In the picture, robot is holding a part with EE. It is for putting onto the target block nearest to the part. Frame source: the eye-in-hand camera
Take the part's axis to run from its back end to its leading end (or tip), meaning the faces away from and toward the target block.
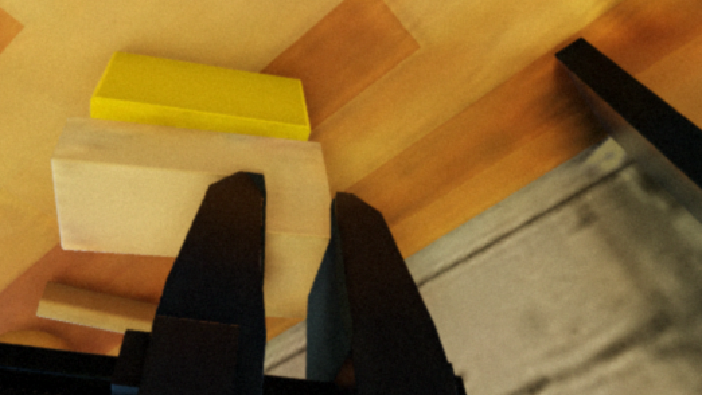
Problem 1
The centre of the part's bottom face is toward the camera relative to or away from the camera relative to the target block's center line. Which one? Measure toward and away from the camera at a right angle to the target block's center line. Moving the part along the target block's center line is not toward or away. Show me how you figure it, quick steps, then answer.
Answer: Leading end at (194, 173), target block at (198, 156)
Gap along the axis ≈ 18.4 mm
Pushed straight on, it lands at (199, 132)
Its miss has a component of 24.0 px toward the camera
Scale that way ≈ 2.9 px/mm
Offset = 24.0 / 2.9 = 8.3 mm
Answer: toward
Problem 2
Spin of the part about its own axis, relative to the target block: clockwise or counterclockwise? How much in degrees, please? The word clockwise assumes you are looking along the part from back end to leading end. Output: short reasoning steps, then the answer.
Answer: Across its leading end, its midline runs from (72, 162) to (307, 184)
Matched to the target block, that would run from (72, 160) to (307, 186)
So it's rolled about 1° counterclockwise
Answer: counterclockwise, 1°
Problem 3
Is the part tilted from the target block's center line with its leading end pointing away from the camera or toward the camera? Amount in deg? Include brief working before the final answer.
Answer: If it were straight, the part would be seen about 39° from end-on
It's seen about 44° from end-on
Its back end leans 44 - 39 = 5° away from the camera, so its leading end points toward the camera
Answer: toward, 5°
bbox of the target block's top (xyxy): [88, 96, 312, 205]
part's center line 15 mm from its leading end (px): (189, 220)
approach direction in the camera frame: [-0.05, -0.56, 0.83]
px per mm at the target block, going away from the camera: 2.8
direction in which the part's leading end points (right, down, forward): [-0.05, -0.63, 0.78]
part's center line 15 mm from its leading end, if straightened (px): (189, 216)
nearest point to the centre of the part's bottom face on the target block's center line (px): (192, 199)
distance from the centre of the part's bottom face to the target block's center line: 8.3 mm
